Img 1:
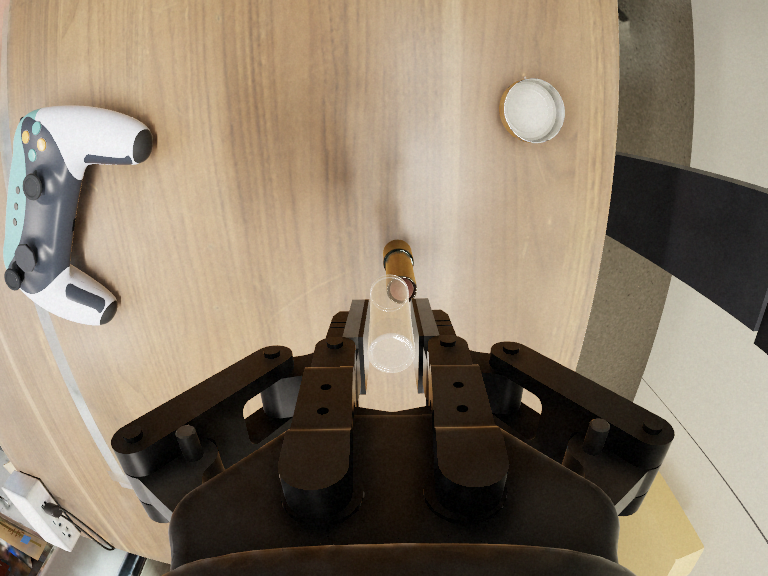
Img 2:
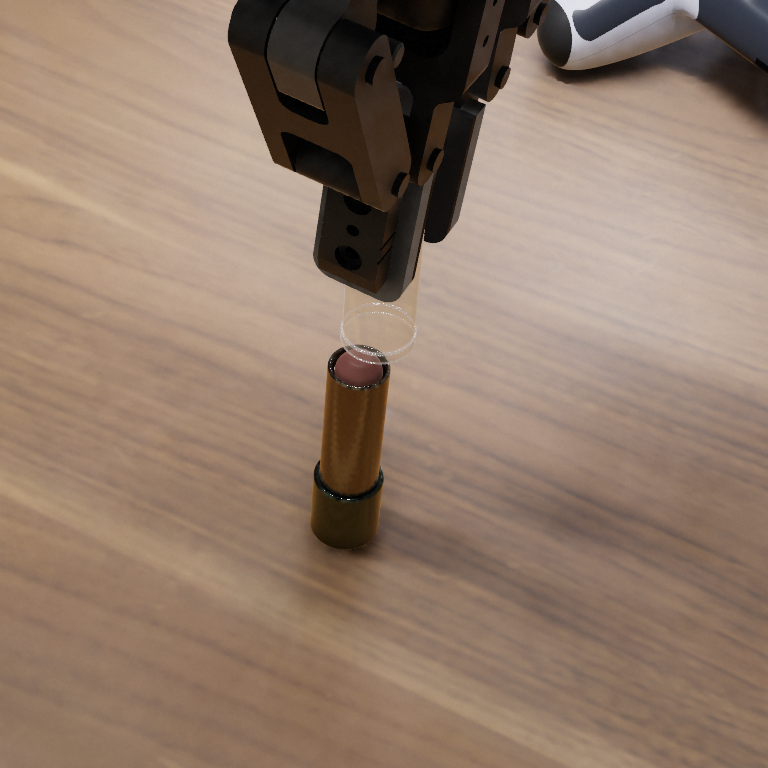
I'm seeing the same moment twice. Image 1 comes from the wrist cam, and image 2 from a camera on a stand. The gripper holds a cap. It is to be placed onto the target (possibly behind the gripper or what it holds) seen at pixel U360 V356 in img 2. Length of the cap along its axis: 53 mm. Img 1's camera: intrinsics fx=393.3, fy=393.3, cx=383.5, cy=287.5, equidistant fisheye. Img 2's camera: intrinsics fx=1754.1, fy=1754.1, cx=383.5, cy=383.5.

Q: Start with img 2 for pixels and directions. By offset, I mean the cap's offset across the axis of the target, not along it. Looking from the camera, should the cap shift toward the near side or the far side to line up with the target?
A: Near side

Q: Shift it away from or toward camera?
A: Toward

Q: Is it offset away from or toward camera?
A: Away

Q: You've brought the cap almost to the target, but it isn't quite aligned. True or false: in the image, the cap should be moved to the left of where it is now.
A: True

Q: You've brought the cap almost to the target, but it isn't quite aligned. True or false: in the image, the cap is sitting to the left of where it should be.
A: False

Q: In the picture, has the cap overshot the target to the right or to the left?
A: It has overshot to the right.
